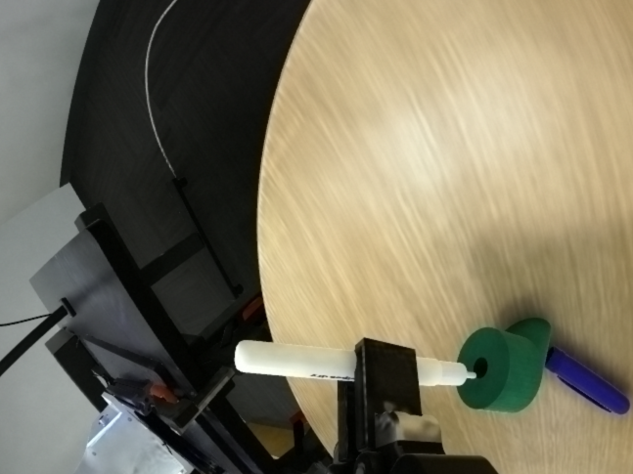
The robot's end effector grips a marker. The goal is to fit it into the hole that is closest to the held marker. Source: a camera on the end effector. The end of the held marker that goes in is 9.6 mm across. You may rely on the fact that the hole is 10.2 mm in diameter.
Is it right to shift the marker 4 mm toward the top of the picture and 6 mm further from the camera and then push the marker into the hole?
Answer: No. Tilt the marker's tail end 4° toward the top of the picture and 7° further from the camera, pivoting on its leading end. Then make that move, and push it straight in.
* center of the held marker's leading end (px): (475, 375)
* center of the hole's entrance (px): (480, 367)
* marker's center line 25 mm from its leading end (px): (433, 372)
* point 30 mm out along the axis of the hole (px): (428, 357)
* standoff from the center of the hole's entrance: 7 mm
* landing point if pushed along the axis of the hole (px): (486, 377)
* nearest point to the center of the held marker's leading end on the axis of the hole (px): (469, 365)
